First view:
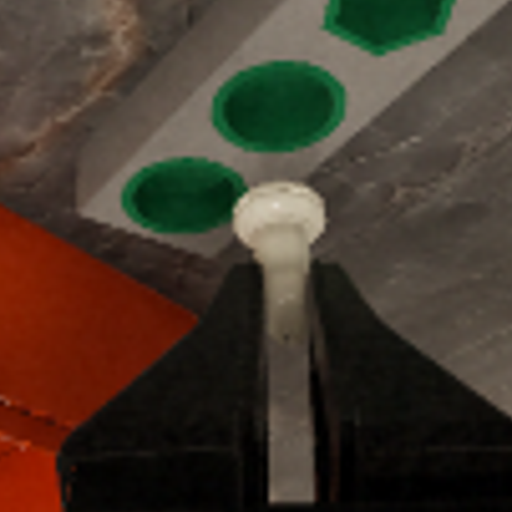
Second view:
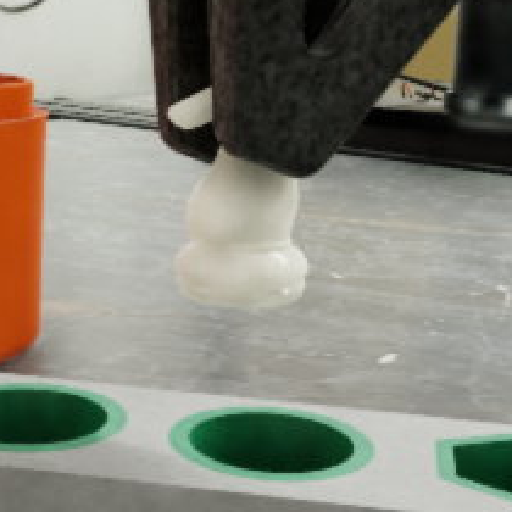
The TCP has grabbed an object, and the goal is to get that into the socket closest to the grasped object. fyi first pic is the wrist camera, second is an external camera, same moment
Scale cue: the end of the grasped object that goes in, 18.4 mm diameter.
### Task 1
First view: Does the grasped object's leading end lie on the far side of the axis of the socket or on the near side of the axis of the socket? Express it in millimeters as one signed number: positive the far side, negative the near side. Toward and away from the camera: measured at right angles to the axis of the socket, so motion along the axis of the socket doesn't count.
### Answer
5.1
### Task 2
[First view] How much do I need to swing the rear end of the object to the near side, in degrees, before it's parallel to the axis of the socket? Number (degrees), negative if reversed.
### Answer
1
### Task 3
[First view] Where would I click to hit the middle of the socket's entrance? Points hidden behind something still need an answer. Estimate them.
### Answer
(279, 109)
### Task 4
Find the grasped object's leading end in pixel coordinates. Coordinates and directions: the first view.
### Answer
(278, 205)
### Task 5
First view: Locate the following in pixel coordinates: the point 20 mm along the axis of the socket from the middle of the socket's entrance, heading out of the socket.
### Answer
(288, 182)
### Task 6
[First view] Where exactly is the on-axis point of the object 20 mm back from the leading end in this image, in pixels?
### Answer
(286, 289)
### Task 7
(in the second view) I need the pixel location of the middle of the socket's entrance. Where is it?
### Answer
(271, 441)
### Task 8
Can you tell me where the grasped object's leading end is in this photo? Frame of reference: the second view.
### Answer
(240, 293)
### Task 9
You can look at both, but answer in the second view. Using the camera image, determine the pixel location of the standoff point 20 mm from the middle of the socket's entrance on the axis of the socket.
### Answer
(280, 305)
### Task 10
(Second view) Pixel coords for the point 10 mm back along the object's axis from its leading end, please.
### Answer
(242, 222)
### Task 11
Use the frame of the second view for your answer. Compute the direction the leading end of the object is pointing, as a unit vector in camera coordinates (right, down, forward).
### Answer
[-0.03, 0.99, 0.16]
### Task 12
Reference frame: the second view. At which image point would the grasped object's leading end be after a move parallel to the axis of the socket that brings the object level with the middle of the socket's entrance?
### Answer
(231, 440)
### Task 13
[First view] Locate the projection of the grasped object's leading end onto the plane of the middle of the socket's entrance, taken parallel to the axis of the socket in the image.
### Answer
(269, 126)
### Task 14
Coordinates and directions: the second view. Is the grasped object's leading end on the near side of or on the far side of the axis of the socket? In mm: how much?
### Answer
Near side, 0.9 mm
